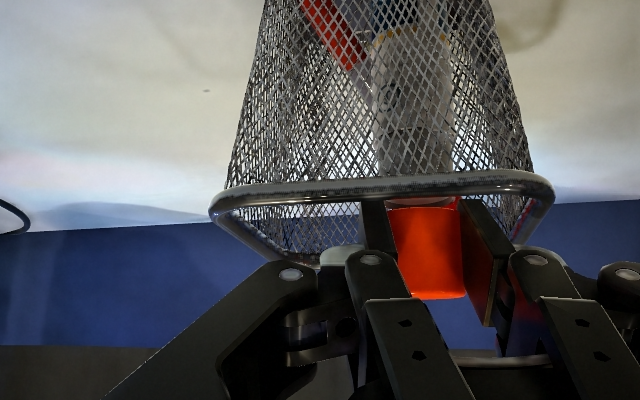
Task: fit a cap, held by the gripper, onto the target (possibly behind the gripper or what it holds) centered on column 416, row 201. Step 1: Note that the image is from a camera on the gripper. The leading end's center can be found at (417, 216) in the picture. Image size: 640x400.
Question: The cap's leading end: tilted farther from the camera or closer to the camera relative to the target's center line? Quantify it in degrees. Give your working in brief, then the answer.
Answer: If it were straight, the cap would be seen about 75° from end-on
It's seen about 79° from end-on
Its rear end leans 79 - 75 = 4° farther from the camera, so its leading end points closer to the camera
Answer: 4° closer
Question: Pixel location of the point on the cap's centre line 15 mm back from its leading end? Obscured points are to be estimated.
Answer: (419, 263)
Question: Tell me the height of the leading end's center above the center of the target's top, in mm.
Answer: 4.4
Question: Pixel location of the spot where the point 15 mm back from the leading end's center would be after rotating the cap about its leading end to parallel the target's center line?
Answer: (419, 263)
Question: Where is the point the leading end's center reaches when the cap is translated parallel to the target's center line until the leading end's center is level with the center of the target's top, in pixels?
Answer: (416, 202)
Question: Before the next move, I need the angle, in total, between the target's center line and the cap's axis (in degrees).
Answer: 4
